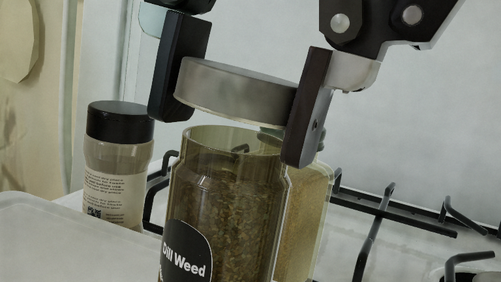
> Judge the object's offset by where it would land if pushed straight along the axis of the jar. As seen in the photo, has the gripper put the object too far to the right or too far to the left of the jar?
It has put it too far to the left.
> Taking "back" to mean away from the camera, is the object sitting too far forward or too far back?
too far forward
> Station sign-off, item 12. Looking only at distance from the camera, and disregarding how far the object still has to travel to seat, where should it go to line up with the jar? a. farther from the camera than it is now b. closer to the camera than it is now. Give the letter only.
a
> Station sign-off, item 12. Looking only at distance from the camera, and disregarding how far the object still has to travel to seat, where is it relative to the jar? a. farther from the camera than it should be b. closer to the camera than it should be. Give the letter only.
b
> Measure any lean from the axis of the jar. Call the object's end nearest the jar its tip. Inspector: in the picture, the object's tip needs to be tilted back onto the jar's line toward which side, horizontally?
Right
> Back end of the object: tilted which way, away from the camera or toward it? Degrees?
Away from the camera, 2.9°
